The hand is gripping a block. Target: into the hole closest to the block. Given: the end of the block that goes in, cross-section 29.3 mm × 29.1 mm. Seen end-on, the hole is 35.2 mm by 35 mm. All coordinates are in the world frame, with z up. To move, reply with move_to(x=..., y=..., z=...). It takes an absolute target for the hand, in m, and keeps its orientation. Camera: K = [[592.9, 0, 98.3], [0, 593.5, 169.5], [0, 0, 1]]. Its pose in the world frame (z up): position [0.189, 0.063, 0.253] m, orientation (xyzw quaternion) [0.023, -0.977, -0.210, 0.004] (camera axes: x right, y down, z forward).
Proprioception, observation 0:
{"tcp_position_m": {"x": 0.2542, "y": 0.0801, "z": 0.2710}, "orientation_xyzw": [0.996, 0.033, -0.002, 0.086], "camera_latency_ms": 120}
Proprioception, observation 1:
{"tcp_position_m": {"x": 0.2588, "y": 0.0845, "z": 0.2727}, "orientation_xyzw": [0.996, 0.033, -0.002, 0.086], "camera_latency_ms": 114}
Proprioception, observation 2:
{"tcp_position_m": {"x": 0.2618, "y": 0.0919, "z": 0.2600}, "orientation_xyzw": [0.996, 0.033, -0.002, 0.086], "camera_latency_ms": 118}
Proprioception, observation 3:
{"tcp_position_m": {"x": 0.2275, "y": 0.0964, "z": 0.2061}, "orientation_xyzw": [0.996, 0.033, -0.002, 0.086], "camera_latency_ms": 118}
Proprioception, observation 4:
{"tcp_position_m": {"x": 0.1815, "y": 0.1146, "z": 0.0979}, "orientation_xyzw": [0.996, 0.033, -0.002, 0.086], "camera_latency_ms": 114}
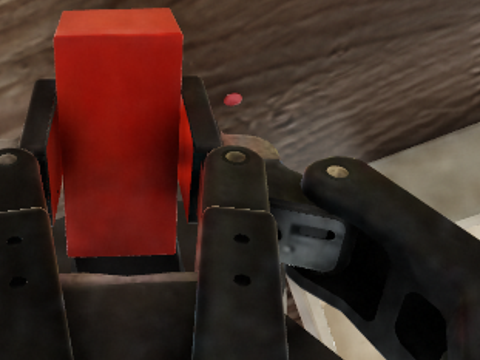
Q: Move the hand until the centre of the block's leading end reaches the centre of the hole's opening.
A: move_to(x=0.1785, y=0.1317, z=0.0939)
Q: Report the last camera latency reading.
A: 114 ms
